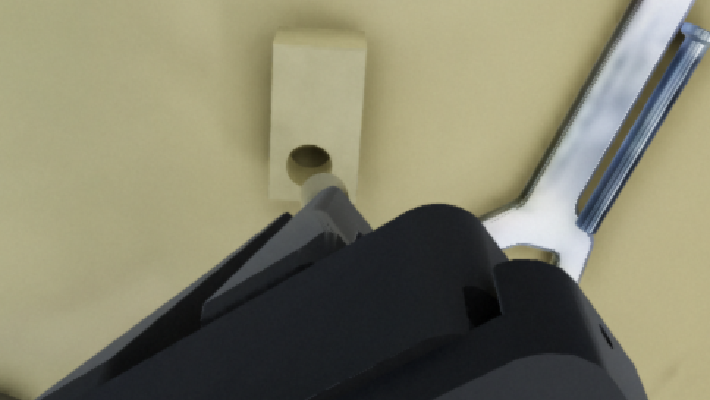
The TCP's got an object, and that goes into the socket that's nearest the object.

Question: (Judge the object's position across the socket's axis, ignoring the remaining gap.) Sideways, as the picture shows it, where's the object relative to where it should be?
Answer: Too far right
